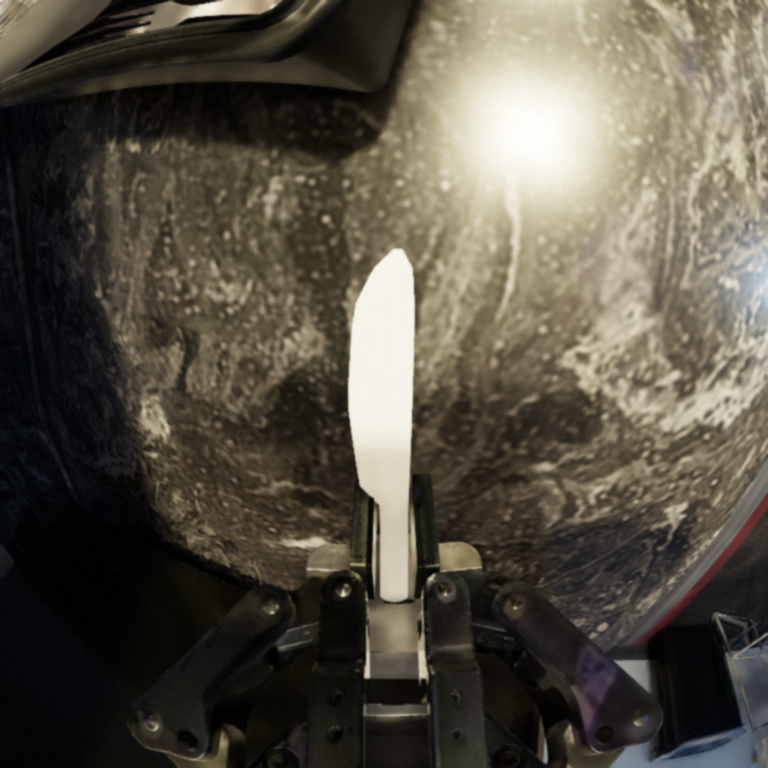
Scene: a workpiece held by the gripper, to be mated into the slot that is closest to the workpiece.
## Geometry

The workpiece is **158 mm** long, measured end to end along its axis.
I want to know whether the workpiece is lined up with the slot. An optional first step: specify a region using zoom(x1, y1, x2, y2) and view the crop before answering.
zoom(330, 540, 430, 640)
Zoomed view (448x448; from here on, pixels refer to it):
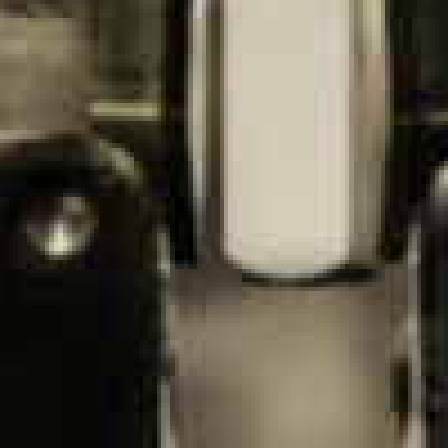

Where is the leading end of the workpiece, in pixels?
(287, 272)

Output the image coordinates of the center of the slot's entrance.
(308, 277)

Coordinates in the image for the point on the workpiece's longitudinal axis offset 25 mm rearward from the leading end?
(281, 174)

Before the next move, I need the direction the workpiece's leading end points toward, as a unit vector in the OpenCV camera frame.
[0.04, 0.82, 0.57]

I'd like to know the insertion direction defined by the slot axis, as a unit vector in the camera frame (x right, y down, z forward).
[0.10, 0.89, 0.44]

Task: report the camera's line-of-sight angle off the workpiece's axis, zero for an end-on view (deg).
23

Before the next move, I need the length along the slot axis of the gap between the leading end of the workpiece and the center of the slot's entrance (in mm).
1

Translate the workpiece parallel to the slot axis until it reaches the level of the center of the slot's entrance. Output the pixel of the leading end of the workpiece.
(288, 276)

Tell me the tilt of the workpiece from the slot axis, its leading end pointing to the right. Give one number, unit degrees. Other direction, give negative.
-2

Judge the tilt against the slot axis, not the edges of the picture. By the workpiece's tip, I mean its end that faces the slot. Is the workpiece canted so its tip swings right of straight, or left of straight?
Left

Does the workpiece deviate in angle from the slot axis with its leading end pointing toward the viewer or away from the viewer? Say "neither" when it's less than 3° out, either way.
away

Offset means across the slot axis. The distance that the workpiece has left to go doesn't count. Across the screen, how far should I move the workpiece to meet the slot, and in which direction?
2 mm to the right
